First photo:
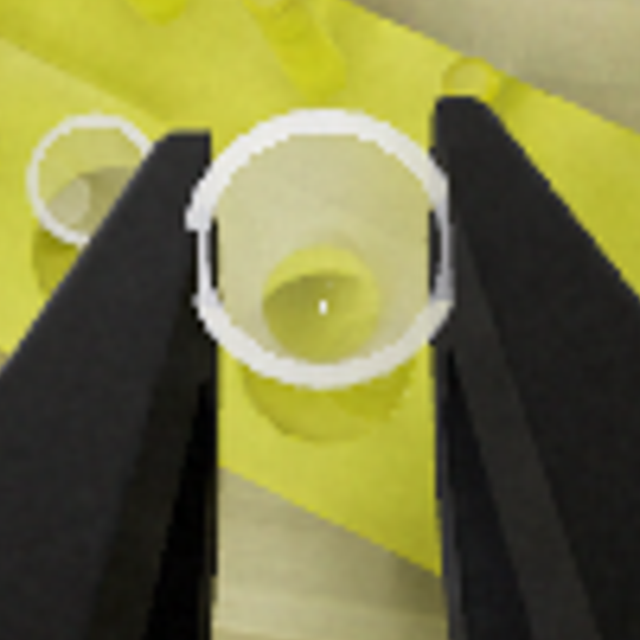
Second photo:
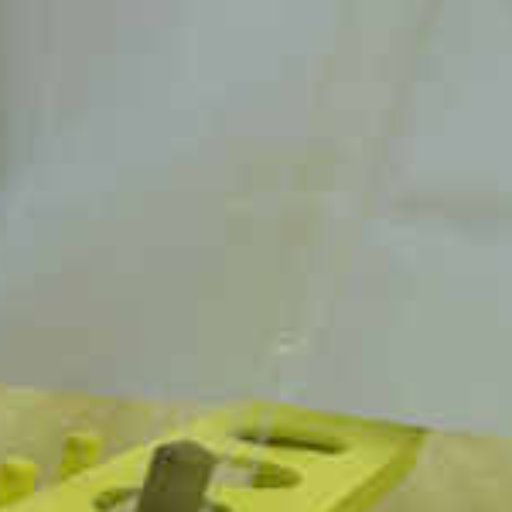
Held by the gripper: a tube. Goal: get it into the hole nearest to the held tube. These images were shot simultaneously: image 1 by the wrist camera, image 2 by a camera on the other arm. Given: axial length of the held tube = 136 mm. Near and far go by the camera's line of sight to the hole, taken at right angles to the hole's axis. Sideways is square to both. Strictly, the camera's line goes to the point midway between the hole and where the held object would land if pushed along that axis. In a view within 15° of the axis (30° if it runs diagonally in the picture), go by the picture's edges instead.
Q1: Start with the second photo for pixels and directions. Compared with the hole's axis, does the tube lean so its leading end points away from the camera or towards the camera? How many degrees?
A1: Towards, 6°
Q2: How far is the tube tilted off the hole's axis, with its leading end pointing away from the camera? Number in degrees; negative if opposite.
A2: -6
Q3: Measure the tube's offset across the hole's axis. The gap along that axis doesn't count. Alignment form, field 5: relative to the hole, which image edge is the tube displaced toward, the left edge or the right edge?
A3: Left edge
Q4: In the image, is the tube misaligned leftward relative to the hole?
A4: Yes
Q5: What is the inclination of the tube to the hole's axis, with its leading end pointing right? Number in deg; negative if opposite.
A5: 0
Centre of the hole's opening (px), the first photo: (326, 357)
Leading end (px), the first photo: (321, 304)
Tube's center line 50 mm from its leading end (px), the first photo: (322, 293)
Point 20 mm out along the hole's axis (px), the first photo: (308, 353)
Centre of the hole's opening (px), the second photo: (285, 438)
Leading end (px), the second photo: (274, 361)
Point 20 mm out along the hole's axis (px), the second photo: (318, 340)
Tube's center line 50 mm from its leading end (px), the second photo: (366, 80)
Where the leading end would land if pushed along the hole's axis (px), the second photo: (251, 434)
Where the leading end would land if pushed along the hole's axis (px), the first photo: (334, 310)
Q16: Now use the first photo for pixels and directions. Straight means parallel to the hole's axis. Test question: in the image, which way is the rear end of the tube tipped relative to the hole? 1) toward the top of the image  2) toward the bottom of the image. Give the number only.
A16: 2
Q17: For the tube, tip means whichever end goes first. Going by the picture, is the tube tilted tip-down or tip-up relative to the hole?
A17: tip-up
